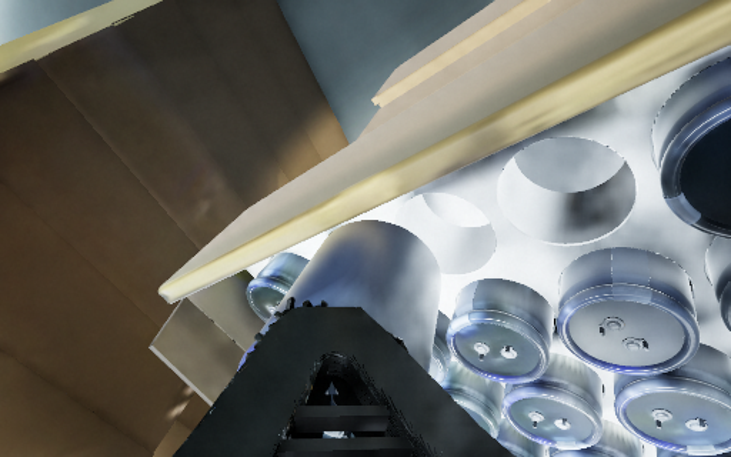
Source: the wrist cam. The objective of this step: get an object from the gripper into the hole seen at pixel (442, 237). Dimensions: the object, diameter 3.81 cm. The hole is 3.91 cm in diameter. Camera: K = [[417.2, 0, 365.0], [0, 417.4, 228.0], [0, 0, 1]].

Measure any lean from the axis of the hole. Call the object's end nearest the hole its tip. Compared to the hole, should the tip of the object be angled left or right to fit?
Right.

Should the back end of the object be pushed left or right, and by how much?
Left, 5°

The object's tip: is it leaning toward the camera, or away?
away

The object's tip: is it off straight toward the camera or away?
Away, by 14°.

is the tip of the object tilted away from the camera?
yes

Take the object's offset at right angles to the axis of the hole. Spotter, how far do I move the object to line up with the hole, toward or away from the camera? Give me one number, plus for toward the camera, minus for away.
-11.6 mm

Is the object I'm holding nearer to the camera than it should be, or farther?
It's nearer than it should be.

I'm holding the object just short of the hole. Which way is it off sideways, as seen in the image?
Left.

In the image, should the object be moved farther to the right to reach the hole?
Yes
